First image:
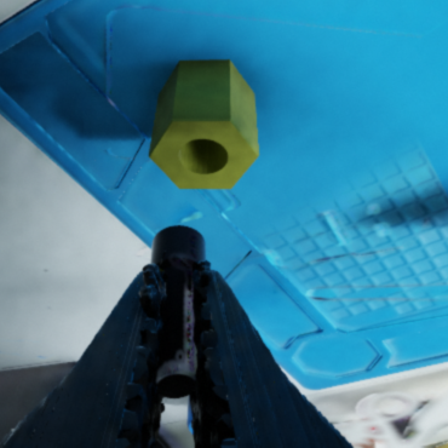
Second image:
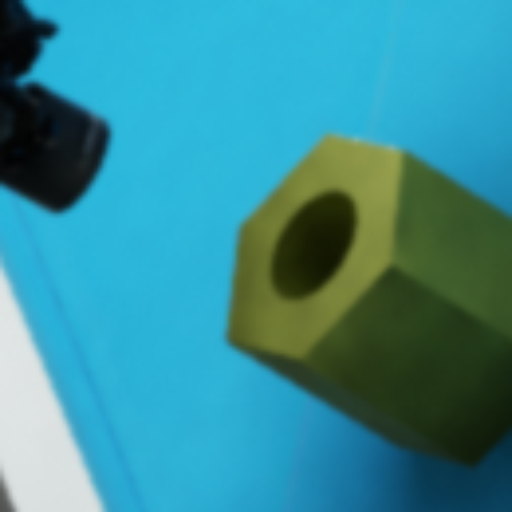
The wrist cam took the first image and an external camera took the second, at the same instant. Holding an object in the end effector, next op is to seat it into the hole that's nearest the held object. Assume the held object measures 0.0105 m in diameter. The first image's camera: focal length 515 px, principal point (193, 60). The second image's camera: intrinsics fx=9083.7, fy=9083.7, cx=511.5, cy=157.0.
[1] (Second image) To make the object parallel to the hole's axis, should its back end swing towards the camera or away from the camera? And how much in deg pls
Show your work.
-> If it were straight, the object would be seen about 58° from end-on
It's seen about 68° from end-on
Its back end leans 68 - 58 = 10° away from the camera, so its leading end points towards the camera
Answer: towards, 10°
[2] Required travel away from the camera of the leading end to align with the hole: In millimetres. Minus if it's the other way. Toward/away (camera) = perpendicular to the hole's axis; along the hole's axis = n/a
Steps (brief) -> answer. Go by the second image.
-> The second image: leading end at (78, 165), hole at (313, 245)
The first image: leading end at (178, 245), hole at (203, 156)
Let g be the gap along the axis, d the offset away from the second image's camera, and s the offset downward in the second image
s ≈ 5.5 mm
In the second image it looks 23.5 mm out along the axis: 0.83 g + 0.56 d = 23.5
In the first image it looks 17.3 mm out along the axis: 0.71 g - 0.57 d - 0.41 s = 17.3
Solving: g = 28.0 mm, d = 0.5 mm
Answer: -0.5
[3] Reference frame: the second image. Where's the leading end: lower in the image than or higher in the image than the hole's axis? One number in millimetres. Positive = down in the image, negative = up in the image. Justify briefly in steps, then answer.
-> Leading end at (78, 165), hole at (313, 245)
Gap along the axis ≈ 27.9 mm
Pushed straight in, it lands at (281, 290)
Its miss has a component of 55.2 px down in the image
Scale that way ≈ 10.09 px/mm
Offset = 55.2 / 10.09 = 5.5 mm
Answer: +5.5
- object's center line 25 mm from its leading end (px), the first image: (177, 368)
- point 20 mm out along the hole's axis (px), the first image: (200, 225)
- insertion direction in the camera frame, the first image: [0.05, -0.57, 0.82]
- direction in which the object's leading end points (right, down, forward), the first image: [-0.02, -0.42, 0.91]
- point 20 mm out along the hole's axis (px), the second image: (169, 156)
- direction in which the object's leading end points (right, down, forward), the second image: [0.80, 0.44, 0.42]
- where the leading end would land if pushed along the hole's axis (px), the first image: (187, 144)
